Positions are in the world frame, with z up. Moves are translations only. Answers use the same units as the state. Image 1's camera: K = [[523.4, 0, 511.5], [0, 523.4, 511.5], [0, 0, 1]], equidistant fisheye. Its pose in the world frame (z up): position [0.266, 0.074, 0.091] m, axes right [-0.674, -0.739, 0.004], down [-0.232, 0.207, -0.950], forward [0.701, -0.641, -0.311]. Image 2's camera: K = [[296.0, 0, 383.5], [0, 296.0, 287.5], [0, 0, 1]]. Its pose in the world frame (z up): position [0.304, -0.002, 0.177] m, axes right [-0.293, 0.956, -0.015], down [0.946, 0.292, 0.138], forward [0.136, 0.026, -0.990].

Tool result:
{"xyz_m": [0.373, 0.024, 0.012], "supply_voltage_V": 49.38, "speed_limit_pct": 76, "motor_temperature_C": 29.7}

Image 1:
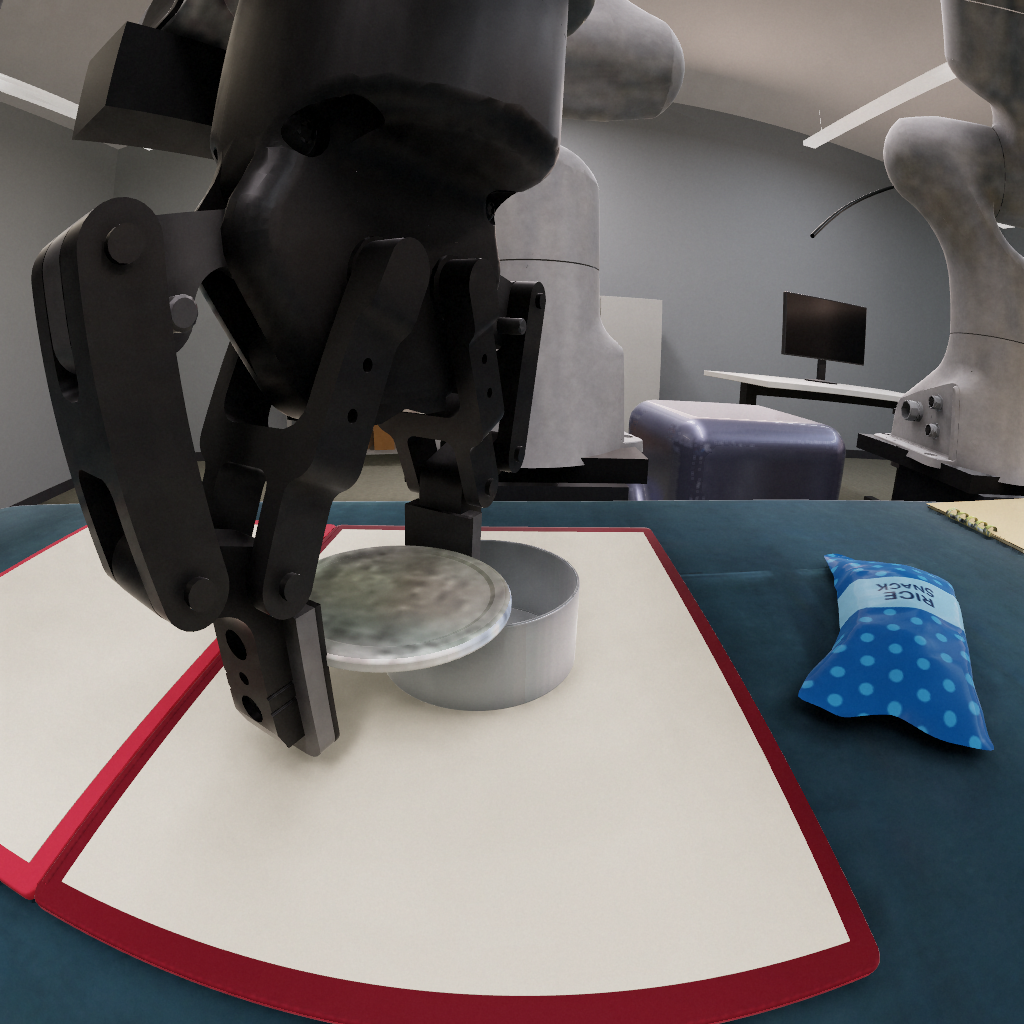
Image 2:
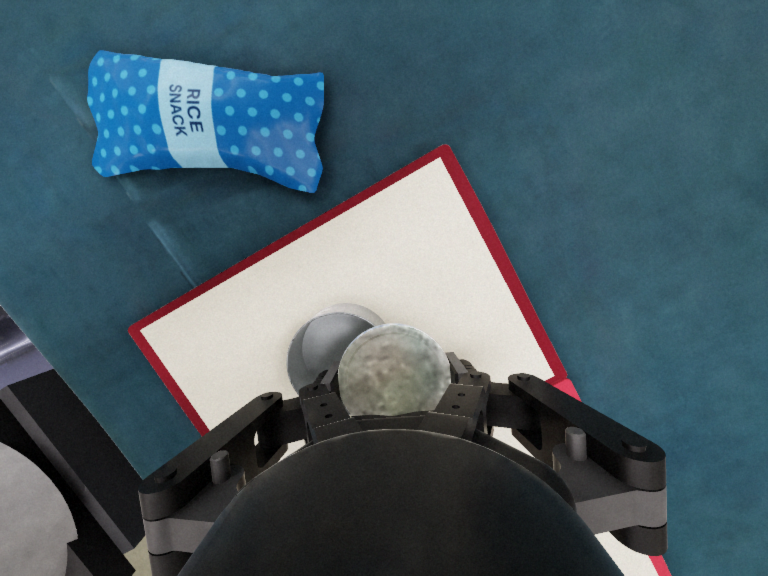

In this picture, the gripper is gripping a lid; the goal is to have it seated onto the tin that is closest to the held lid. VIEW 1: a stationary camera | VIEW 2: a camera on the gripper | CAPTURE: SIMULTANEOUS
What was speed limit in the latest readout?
76%

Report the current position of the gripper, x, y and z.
[0.373, 0.024, 0.012]

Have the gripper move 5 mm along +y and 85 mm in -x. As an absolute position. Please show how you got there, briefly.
Now at [0.373, 0.024, 0.012]
Move by [-0.085, 0.005, 0.000]
x: 0.373 - 0.085 = 0.288
y: 0.024 + 0.005 = 0.029
z: 0.012 + 0.000 = 0.012
Final answer: [0.288, 0.029, 0.012]
